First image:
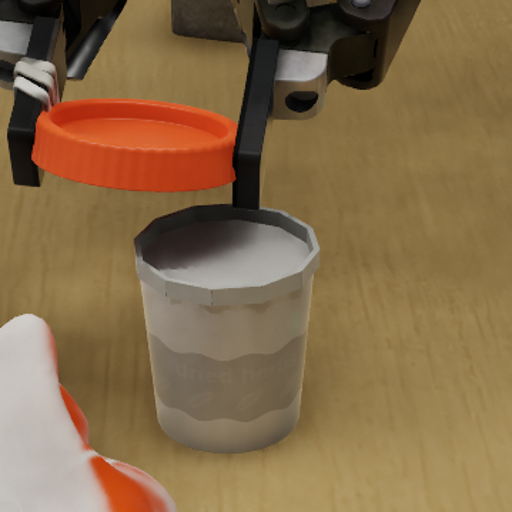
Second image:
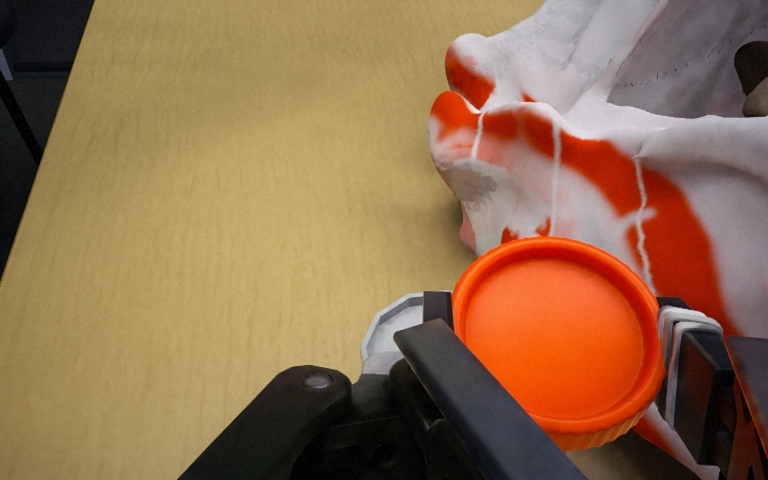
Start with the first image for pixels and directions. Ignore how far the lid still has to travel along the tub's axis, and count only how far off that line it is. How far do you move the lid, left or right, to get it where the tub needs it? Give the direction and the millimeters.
21.1 mm right
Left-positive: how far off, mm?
21.1 mm
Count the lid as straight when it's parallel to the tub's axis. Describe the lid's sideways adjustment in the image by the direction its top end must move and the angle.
Left, 6.3°
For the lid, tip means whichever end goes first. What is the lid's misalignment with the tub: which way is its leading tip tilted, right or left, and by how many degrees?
Left, 6.3 degrees
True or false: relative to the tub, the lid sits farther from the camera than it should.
True
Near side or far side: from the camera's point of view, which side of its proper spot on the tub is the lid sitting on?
Far side
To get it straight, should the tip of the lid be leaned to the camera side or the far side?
Lean it 10.2° to the far side.
